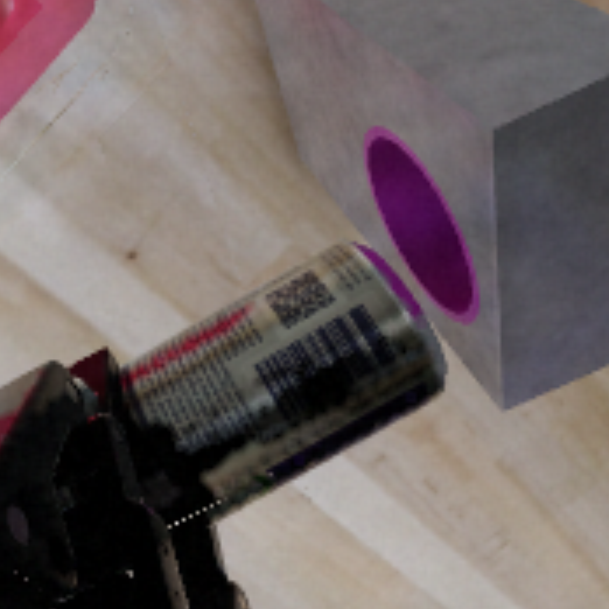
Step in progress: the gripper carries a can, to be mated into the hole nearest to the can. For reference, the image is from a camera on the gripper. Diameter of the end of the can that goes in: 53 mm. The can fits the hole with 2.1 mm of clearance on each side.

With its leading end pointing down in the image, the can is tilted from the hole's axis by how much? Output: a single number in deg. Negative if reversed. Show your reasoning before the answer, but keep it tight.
Leading end at (400, 309)
50 mm back along its center line: (251, 394)
If it were straight, that would be at (244, 380)
The difference has a component of 15.4 px down in the image
At about 3.45 px/mm, that's 15.4 / 3.45 = 4.5 mm
Its tail end leans asin(4.5 / 50) = 5° that way, so its leading end points up in the image
Answer: -5
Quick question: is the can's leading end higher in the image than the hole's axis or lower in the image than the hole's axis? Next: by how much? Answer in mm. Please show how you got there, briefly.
Leading end at (400, 309), hole at (415, 226)
Gap along the axis ≈ 15.1 mm
Pushed straight in, it lands at (449, 287)
Its miss has a component of 69.9 px down in the image
Scale that way ≈ 3.46 px/mm
Offset = 69.9 / 3.46 = 20.2 mm
Answer: Lower, 20.2 mm
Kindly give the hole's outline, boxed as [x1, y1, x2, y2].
[368, 136, 471, 314]
